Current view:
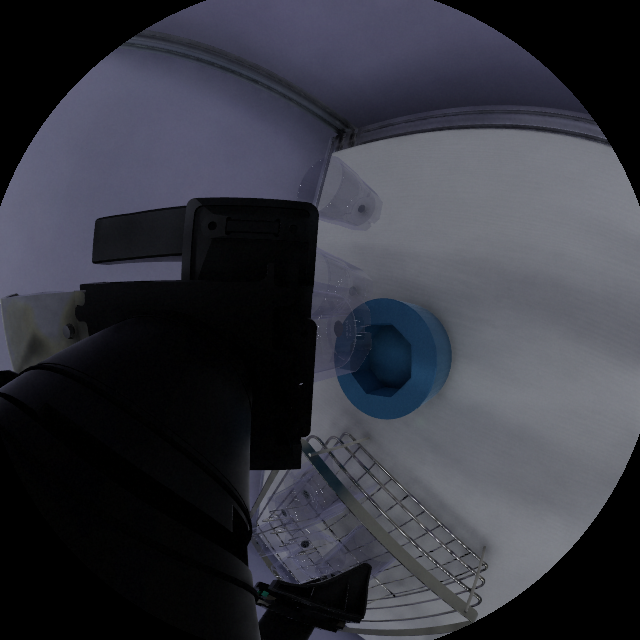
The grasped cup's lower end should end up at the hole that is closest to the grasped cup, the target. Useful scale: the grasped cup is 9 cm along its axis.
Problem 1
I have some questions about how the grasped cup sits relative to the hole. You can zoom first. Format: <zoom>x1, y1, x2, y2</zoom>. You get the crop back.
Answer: <zoom>240, 150, 510, 420</zoom>
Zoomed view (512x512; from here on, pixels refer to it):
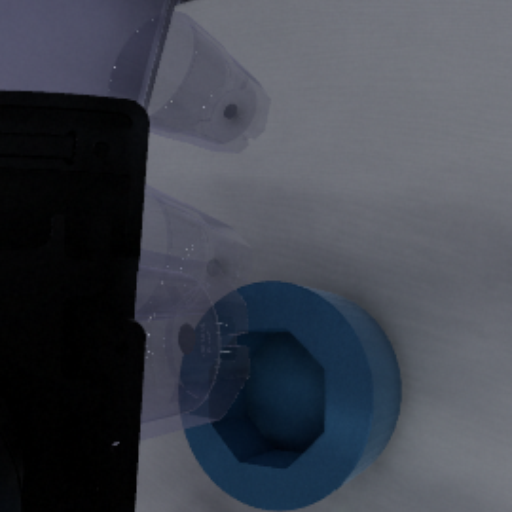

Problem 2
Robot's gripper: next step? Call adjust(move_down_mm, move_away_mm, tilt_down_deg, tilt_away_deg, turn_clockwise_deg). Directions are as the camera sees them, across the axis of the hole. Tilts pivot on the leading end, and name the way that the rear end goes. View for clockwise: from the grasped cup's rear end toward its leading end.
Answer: adjust(28.0, 10.5, 0, -15, 0)

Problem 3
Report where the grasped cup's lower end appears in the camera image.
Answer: (201, 342)

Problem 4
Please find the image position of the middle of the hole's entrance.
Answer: (262, 398)

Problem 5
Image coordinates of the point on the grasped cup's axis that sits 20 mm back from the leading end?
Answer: (158, 343)

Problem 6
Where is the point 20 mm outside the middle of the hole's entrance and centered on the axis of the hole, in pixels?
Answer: (240, 402)

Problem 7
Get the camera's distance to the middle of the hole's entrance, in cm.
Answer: 23.6 cm

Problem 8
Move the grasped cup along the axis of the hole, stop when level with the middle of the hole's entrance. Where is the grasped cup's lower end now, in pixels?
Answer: (275, 343)
